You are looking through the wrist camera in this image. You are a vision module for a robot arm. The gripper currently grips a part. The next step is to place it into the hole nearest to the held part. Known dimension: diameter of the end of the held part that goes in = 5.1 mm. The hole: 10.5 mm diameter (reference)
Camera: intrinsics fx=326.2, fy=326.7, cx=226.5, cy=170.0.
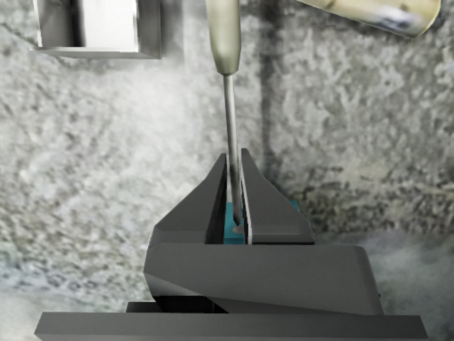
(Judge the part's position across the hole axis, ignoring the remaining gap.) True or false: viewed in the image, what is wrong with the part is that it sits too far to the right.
False

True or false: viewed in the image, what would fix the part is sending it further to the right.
True

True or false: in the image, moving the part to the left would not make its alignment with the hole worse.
False

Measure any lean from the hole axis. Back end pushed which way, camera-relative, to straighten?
Away from the camera.

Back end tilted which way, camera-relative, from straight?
Toward the camera.
